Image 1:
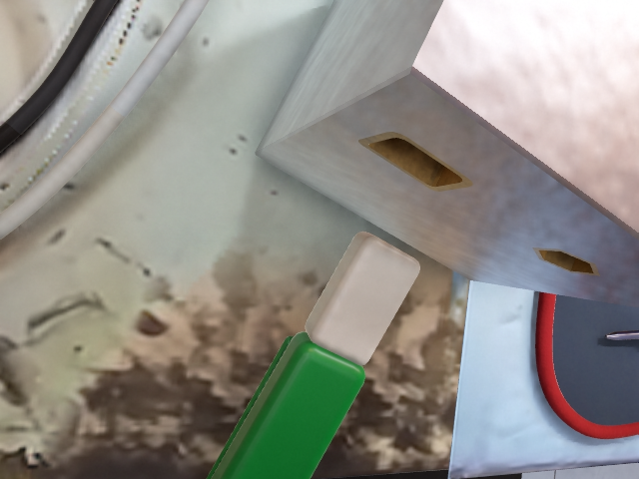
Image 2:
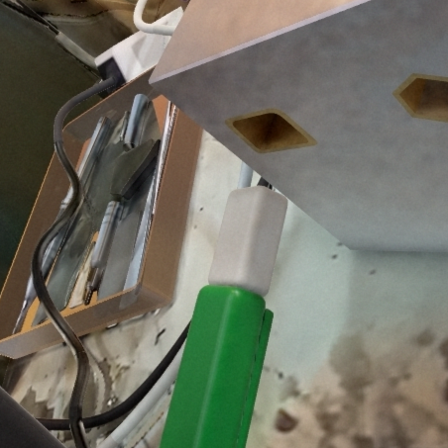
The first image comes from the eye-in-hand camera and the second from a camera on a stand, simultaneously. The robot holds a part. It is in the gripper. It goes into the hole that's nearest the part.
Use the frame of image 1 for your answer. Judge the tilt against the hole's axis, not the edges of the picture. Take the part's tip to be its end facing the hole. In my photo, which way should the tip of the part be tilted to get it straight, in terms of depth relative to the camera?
Away from the camera
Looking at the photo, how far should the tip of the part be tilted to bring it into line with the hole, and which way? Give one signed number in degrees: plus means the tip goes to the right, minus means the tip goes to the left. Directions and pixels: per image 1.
-5°
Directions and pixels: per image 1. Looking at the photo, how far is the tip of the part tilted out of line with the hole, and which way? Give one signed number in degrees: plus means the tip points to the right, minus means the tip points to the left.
5°
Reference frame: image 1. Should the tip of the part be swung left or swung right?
It should be swung left.
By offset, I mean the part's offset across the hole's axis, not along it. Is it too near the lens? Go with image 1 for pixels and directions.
No
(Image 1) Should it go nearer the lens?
Yes
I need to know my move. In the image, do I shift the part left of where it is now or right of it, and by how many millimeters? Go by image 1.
Left of it, 2 mm
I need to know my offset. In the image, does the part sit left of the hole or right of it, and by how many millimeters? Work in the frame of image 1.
Right of it, 2 mm
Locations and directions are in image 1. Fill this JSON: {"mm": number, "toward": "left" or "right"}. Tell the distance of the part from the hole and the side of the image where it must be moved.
{"mm": 2, "toward": "left"}
